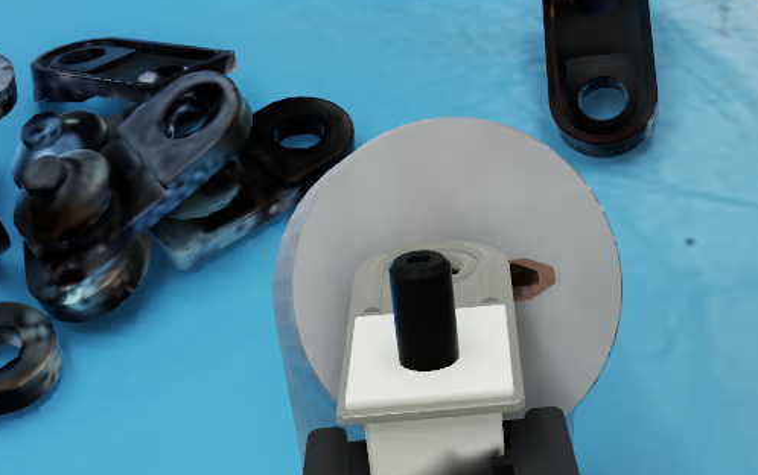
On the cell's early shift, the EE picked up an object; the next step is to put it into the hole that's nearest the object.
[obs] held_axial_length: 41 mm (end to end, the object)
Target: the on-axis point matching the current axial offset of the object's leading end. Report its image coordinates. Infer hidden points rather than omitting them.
x=462, y=287
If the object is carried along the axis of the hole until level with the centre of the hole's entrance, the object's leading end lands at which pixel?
x=431, y=245
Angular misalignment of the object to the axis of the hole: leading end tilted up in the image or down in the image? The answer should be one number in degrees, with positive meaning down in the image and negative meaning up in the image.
-25
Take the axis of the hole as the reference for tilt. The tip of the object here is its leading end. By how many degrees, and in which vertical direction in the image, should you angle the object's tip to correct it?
25° down
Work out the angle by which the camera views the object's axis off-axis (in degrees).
22
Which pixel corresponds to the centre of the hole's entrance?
x=461, y=288
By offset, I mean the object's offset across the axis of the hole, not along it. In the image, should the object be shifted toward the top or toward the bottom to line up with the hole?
Toward the bottom
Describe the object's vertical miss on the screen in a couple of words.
Too far up
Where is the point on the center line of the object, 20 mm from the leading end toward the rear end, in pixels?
x=431, y=317
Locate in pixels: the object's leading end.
x=432, y=244
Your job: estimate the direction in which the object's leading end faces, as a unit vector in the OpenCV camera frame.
[-0.02, -0.41, 0.91]
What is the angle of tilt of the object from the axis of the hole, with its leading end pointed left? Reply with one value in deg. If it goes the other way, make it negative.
-11
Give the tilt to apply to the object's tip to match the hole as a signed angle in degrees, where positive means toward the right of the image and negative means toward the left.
-11°
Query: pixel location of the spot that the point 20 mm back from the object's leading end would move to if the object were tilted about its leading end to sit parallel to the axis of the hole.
x=474, y=233
